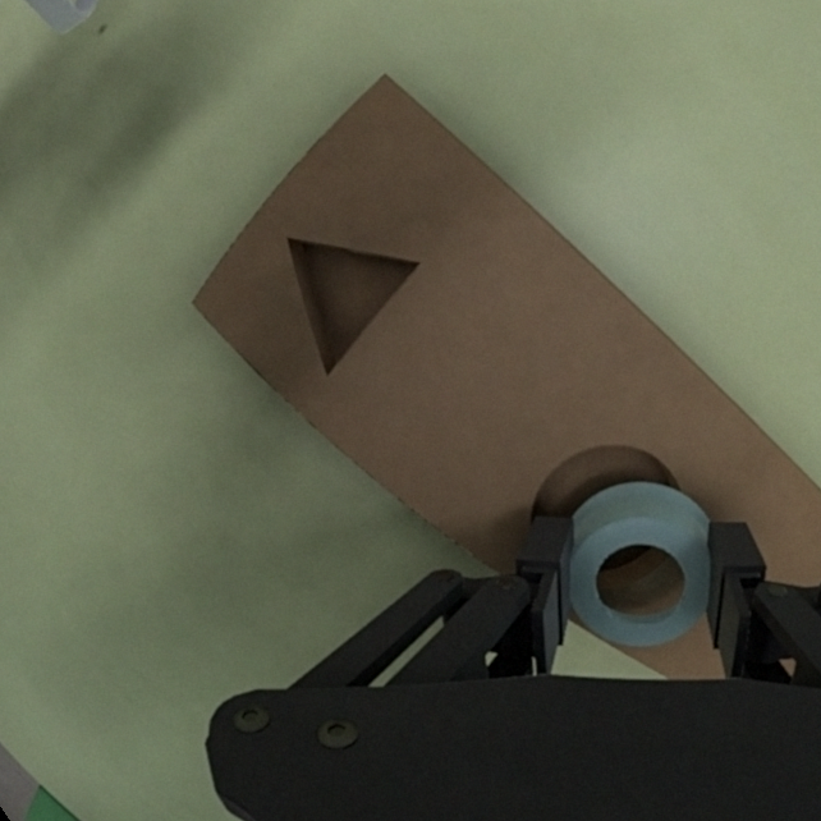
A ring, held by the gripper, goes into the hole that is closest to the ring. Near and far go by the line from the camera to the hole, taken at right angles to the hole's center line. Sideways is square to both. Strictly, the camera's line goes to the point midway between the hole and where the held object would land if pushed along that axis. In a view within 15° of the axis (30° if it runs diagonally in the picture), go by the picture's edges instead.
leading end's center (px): (639, 557)
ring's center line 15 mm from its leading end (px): (640, 584)
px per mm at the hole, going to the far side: 3.9
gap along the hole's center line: 6.4 mm
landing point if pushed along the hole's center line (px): (632, 545)
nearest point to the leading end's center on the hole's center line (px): (615, 531)

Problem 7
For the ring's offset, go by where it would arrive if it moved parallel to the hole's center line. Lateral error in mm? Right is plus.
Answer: 1.5 mm

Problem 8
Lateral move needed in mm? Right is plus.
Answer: -1.5 mm

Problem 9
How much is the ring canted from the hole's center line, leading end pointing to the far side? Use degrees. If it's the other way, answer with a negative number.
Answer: 11

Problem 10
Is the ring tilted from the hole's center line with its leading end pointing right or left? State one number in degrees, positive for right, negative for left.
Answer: 11

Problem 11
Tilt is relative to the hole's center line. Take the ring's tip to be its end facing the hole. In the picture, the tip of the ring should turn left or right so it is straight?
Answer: left

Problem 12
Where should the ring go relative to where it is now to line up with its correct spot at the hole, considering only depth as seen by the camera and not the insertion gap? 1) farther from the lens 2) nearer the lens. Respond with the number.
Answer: 2

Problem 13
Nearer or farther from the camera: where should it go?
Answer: nearer
